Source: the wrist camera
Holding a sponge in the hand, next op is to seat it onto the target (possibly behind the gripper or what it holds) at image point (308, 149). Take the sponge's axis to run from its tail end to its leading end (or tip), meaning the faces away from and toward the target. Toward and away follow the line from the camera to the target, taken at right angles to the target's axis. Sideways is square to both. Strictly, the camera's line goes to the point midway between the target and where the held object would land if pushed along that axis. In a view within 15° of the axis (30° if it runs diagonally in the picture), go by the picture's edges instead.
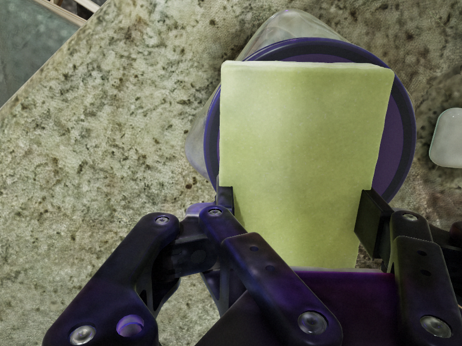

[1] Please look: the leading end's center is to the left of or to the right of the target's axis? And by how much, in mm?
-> Left, 17 mm
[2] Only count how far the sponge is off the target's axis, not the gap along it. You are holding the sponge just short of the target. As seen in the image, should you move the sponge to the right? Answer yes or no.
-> Yes
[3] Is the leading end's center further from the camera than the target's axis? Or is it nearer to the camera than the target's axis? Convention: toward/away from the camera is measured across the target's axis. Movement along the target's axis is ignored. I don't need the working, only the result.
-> Further
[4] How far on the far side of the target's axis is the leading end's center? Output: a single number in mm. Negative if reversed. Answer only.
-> 3
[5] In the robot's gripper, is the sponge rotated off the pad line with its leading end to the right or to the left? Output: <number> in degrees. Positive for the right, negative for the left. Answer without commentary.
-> 0
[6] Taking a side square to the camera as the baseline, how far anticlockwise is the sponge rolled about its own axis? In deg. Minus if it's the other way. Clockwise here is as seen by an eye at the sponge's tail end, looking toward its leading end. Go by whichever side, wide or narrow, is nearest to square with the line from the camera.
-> -23
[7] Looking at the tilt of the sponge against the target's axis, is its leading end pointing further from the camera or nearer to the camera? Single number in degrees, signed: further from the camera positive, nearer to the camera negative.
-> -6
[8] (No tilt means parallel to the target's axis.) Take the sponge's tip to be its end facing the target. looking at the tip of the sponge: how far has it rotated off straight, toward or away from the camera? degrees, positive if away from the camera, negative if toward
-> -6°
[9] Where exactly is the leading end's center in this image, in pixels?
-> [286, 176]
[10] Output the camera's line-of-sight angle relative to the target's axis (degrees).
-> 20°
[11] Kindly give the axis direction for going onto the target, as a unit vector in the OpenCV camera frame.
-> [0.05, -0.27, 0.96]
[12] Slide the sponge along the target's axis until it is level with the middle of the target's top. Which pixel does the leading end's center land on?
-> [283, 168]
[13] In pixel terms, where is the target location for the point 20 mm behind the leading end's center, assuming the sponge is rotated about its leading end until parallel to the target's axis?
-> [292, 192]
